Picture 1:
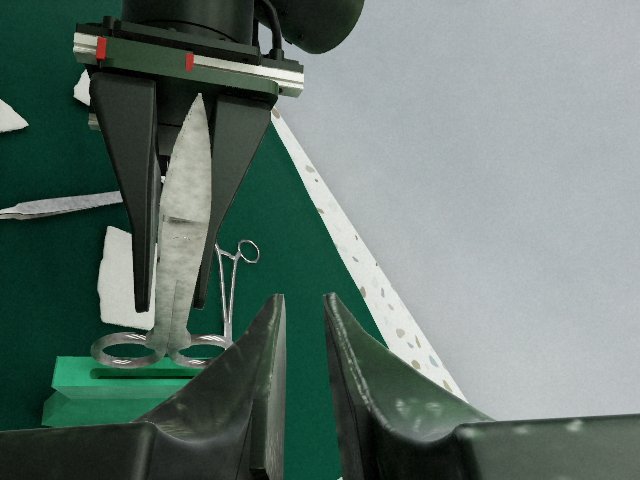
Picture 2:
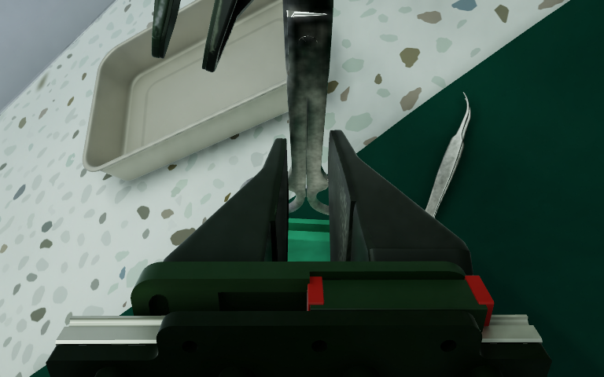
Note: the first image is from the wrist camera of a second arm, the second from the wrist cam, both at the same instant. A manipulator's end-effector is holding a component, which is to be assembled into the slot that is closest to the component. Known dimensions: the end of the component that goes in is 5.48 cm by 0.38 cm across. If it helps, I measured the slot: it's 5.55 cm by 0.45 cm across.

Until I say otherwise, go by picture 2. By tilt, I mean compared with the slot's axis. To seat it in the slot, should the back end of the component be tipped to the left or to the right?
right
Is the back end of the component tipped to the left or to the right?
left
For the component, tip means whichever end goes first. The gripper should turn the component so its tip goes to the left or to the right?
So the tip goes to the left.
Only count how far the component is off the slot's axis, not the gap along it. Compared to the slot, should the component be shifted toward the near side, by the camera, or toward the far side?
Toward the far side, 1.7 mm.
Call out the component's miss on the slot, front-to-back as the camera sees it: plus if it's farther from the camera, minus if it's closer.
-1.7 mm
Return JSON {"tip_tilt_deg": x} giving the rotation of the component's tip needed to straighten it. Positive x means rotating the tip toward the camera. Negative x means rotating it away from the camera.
{"tip_tilt_deg": 11}
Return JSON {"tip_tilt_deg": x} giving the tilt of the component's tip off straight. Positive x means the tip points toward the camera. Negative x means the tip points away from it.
{"tip_tilt_deg": -11}
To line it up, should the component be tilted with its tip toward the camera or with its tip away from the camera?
Tilt it 11° with its tip toward the camera.
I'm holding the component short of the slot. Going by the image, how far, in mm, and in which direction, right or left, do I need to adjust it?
2.4 mm, right
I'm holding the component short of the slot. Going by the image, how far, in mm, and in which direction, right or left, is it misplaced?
2.4 mm, left
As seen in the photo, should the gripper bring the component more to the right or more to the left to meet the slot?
It should bring it more to the right.
